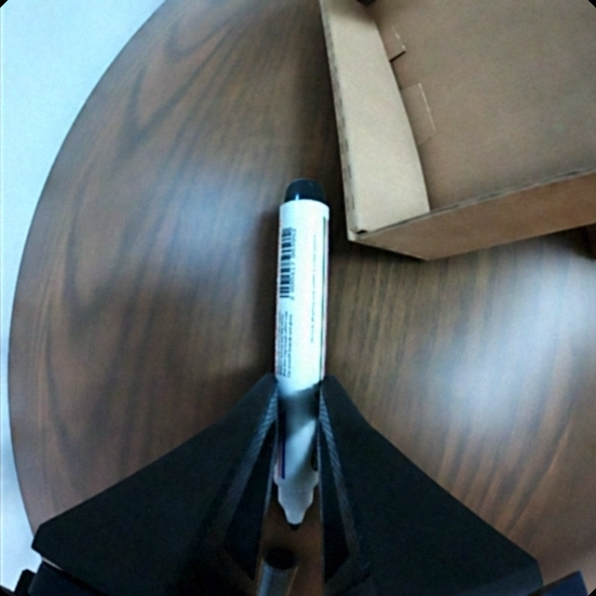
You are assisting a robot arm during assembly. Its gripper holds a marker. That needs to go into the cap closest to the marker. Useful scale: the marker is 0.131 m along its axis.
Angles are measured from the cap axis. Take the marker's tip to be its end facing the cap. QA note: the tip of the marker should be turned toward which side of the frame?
Left
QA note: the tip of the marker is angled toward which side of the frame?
Right
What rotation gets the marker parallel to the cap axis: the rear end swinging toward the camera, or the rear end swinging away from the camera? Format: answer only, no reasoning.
away
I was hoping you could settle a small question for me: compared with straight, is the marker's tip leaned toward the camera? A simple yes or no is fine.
No
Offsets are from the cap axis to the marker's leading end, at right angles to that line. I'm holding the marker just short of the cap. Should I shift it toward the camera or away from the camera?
I should shift it toward the camera.
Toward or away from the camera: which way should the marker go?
Toward the camera
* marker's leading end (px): (294, 530)
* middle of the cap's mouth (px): (281, 558)
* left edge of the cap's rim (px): (265, 554)
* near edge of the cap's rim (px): (278, 568)
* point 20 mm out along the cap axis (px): (289, 525)
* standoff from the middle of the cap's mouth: 15.6 mm
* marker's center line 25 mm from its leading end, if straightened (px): (306, 481)
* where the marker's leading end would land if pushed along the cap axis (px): (288, 554)
